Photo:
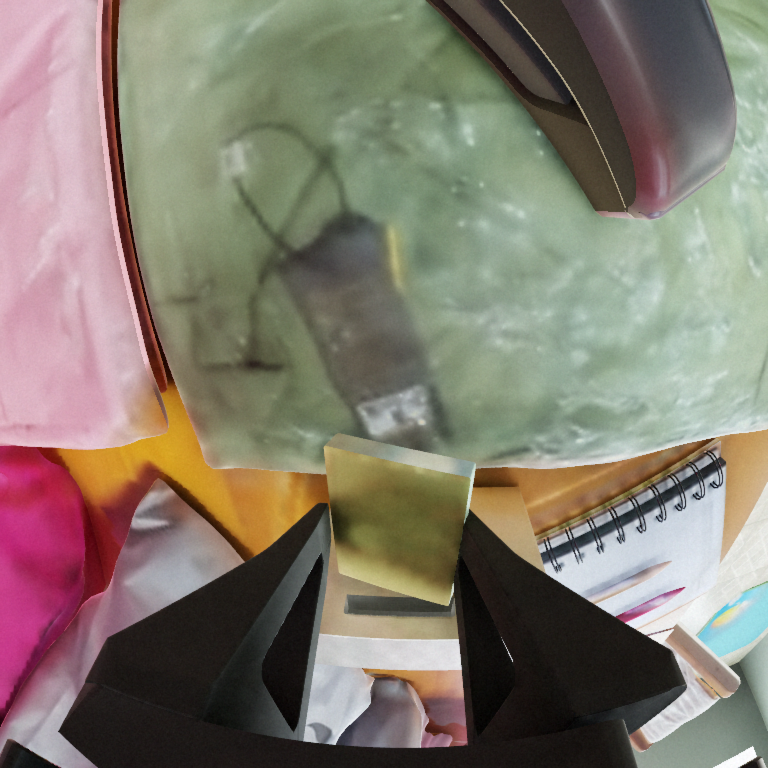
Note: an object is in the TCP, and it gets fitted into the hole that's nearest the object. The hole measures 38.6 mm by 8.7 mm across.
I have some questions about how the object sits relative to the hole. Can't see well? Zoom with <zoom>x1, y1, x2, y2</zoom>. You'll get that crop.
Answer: <zoom>240, 410, 510, 680</zoom>
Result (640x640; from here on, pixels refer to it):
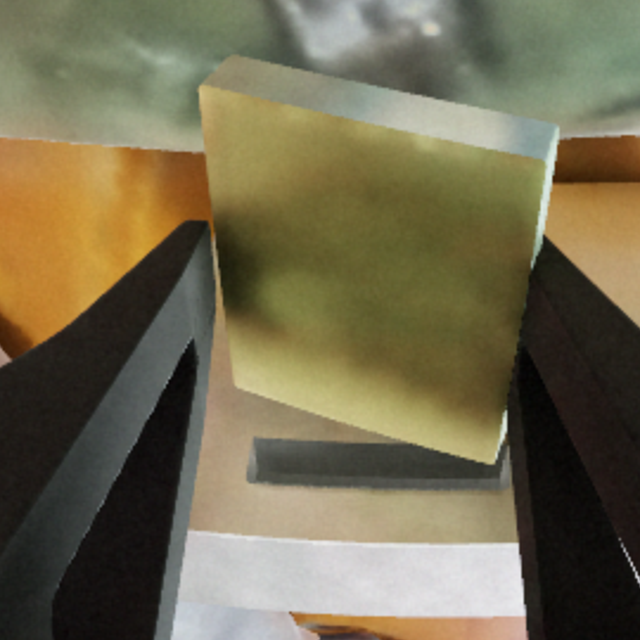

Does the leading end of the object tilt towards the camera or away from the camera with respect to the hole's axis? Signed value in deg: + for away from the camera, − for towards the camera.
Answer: -1

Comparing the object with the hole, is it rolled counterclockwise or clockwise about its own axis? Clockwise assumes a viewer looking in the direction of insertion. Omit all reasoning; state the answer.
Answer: clockwise

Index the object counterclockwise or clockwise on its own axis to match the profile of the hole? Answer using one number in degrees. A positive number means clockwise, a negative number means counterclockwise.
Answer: -19

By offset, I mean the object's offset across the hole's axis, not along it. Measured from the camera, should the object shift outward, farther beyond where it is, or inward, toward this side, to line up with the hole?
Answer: Outward

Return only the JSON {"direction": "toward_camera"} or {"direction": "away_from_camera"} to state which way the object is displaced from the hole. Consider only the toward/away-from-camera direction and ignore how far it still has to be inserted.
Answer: {"direction": "toward_camera"}

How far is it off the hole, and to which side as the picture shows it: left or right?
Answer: 1.6 mm to the left

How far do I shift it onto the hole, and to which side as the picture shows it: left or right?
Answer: 1.6 mm to the right

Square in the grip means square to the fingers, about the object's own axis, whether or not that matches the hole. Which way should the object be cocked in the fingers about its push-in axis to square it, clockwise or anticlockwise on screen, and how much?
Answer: anticlockwise, 21°
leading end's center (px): (368, 410)
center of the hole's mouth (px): (378, 466)
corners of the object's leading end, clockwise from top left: (256, 353), (508, 426), (492, 469), (232, 389)
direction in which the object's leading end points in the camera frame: [0.00, 0.92, 0.40]
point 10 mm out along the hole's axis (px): (379, 429)
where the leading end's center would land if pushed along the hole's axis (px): (367, 471)
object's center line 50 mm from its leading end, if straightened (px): (371, 119)
